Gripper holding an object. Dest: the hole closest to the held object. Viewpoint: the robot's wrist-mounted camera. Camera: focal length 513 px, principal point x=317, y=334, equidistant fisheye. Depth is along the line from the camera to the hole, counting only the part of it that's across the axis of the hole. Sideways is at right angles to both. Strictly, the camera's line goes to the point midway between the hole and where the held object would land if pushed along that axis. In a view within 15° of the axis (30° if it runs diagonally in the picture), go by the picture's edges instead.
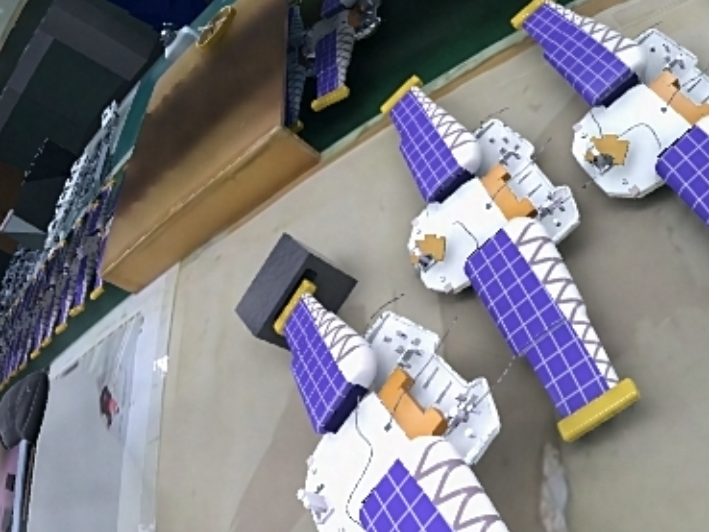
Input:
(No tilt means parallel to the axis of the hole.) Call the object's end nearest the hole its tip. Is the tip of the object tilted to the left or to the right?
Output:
The tip is tilted to the right.

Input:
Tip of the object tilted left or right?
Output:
Right

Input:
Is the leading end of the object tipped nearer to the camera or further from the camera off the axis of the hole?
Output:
further

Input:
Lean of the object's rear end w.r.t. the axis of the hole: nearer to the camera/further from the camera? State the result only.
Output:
nearer

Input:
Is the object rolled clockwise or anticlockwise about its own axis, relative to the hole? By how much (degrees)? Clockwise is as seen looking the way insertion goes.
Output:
1 deg anticlockwise

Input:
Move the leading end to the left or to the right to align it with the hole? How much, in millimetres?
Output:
5.4 mm right

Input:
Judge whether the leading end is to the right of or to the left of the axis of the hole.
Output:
left

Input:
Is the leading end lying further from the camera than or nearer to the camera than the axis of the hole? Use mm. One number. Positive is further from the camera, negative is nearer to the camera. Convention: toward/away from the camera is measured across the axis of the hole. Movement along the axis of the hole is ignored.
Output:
2.0
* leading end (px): x=292, y=304
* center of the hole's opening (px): x=295, y=296
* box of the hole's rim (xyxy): [272, 267, 318, 325]
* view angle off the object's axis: 27 deg
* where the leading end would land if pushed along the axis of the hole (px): x=291, y=303
